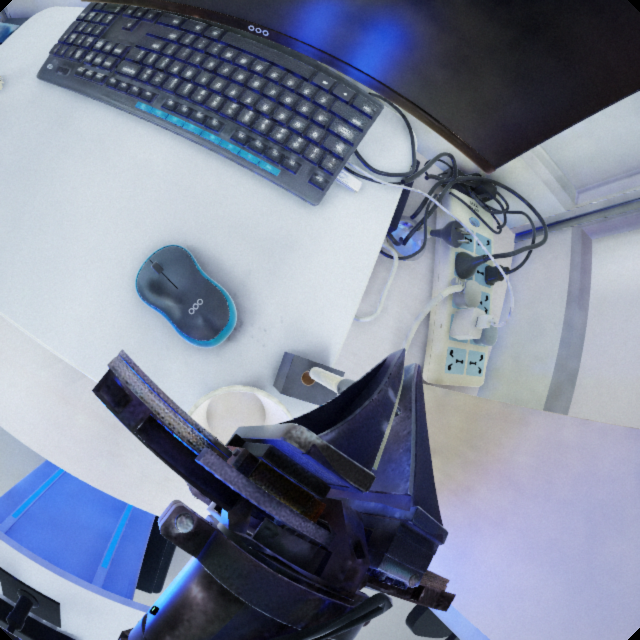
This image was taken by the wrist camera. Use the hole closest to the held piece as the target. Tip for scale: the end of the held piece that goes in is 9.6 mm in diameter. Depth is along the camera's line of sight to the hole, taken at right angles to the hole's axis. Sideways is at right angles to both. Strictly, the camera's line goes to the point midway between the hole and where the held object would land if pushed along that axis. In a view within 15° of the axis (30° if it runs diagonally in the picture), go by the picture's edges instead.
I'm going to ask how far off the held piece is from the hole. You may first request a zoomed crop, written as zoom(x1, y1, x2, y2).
zoom(270, 310, 370, 410)
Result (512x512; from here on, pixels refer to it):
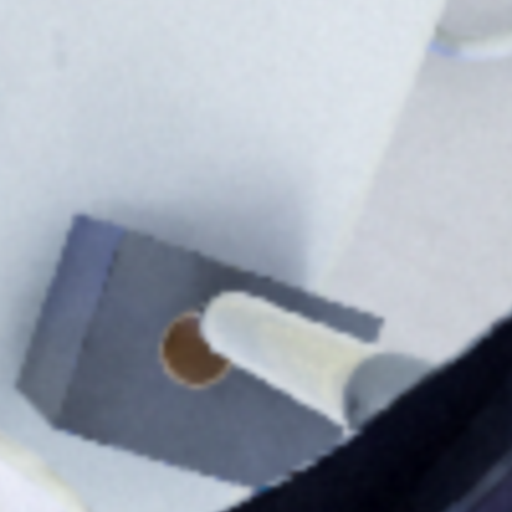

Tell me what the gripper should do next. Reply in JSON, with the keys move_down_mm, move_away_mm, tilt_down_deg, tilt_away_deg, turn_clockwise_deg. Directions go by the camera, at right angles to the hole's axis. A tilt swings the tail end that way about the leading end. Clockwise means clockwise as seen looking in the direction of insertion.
{"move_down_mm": 5.9, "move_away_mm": 0.5, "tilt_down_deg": -1, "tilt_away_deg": 3, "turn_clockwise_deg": 0}

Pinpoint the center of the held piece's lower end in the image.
(215, 315)

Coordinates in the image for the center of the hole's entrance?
(198, 349)

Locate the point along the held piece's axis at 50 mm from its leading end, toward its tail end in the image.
(311, 362)

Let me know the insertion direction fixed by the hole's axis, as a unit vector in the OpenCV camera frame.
[-0.31, 0.04, 0.95]

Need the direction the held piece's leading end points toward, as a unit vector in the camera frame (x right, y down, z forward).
[-0.26, 0.04, 0.96]

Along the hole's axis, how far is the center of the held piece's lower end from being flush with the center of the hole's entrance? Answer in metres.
Unclear at this size: roughly 0.0000 to 0.0120 m. A closer look would settle it.

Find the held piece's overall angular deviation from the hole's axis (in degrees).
3°
